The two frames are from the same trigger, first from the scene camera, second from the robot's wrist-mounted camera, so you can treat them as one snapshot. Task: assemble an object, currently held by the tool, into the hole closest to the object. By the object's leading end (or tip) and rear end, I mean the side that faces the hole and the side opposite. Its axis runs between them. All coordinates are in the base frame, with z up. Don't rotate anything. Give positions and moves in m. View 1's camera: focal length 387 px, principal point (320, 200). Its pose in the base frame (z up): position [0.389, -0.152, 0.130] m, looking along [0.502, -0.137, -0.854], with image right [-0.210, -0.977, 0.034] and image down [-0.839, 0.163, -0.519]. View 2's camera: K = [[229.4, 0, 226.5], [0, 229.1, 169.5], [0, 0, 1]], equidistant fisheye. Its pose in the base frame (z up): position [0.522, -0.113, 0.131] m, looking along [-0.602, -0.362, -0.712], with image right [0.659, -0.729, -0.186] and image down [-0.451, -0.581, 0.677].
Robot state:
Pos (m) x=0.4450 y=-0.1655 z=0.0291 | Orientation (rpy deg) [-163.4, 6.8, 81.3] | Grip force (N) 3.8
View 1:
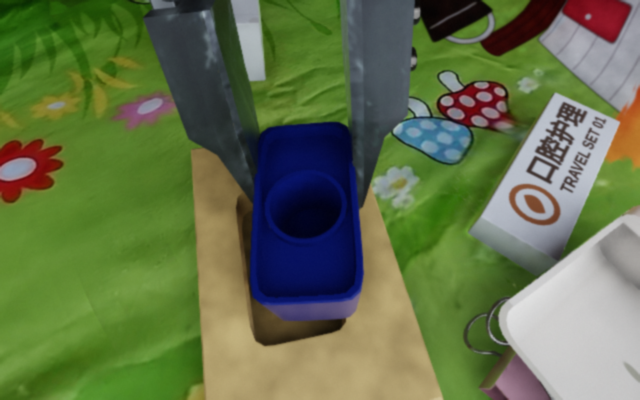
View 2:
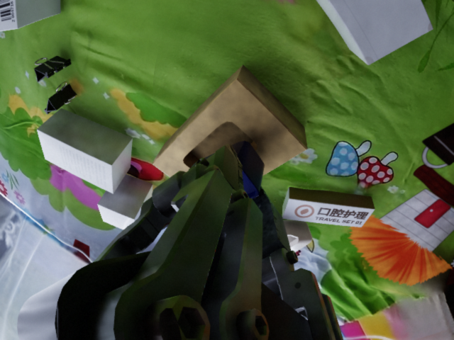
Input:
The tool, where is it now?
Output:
x=0.4450 y=-0.1655 z=0.0291
